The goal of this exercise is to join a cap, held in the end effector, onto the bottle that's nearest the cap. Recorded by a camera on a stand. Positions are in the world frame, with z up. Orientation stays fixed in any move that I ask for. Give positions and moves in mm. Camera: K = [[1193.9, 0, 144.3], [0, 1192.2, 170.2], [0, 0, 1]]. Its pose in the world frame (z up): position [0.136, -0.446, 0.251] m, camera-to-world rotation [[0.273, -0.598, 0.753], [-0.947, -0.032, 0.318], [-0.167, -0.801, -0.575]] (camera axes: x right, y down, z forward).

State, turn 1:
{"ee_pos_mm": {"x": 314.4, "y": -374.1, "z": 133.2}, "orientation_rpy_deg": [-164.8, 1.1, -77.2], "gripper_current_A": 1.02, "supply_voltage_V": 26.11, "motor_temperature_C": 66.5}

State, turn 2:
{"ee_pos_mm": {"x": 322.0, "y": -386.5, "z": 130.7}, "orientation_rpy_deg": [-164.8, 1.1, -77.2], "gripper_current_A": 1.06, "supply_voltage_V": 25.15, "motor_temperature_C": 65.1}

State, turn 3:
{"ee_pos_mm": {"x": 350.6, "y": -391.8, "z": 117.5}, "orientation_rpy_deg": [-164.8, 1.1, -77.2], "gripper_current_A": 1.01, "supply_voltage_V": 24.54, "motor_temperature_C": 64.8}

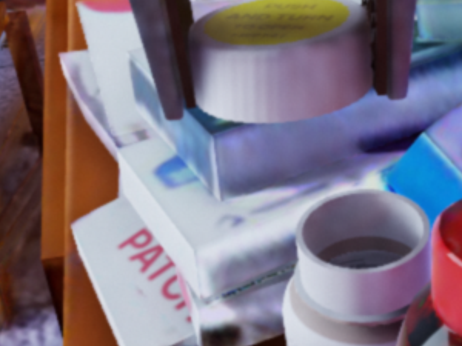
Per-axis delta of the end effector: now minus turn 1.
{"x": 36.2, "y": -17.7, "z": -15.7}
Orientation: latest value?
[-164.8, 1.1, -77.2]
